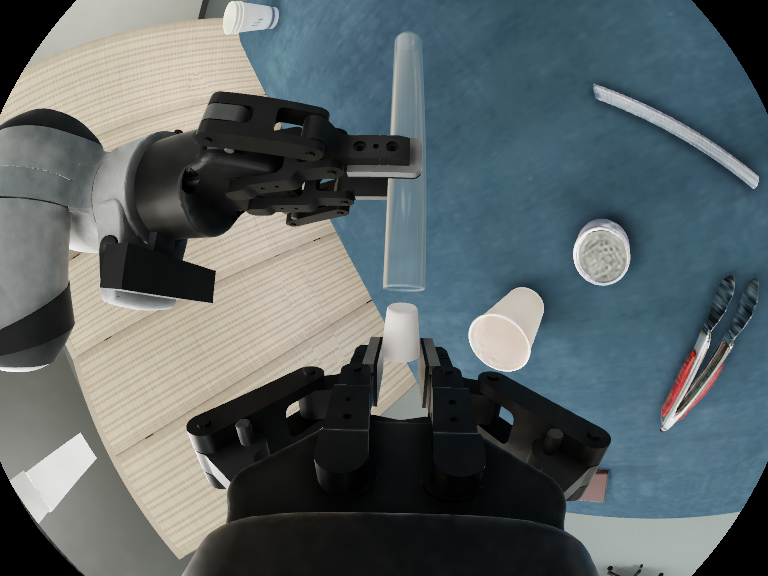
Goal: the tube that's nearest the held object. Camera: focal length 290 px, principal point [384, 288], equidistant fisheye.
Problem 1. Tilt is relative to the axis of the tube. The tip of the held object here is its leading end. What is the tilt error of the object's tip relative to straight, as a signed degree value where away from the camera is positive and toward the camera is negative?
-23.5°
